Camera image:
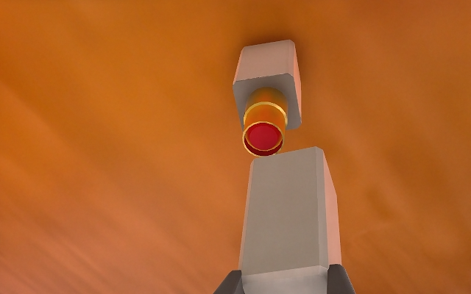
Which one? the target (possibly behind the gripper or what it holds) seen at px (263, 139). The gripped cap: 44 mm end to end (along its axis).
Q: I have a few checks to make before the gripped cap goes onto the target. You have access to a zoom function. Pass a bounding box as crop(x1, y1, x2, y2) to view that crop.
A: crop(150, 34, 410, 294)
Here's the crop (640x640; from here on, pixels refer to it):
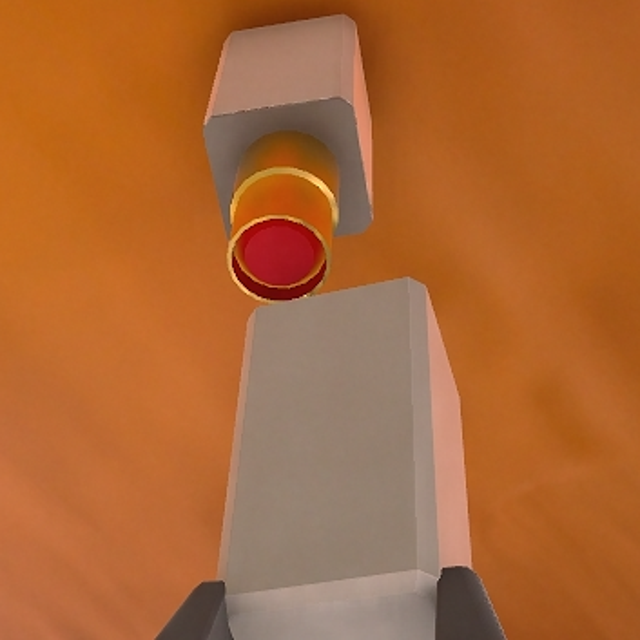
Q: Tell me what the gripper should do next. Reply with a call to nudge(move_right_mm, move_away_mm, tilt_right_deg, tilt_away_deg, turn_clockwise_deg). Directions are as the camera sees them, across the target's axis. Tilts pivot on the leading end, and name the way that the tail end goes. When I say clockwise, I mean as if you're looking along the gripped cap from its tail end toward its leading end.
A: nudge(-10.1, -5.7, 0, -6, 0)
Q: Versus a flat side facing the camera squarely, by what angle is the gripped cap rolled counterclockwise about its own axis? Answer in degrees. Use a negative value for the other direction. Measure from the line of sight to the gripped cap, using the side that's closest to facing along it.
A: 16
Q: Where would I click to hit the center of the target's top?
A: [278, 260]
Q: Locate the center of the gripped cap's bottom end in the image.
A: [355, 360]
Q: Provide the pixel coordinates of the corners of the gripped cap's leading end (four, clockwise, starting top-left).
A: [243, 309], [422, 273], [462, 408], [294, 437]
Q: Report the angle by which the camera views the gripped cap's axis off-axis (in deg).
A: 41
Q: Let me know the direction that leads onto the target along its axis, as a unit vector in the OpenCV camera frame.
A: [0.10, -0.52, 0.85]
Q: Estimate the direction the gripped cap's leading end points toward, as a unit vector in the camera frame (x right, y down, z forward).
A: [0.10, -0.61, 0.79]
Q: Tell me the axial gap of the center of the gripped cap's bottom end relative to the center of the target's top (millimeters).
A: 13
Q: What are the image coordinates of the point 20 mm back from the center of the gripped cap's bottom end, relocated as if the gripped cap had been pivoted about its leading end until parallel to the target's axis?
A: [353, 466]
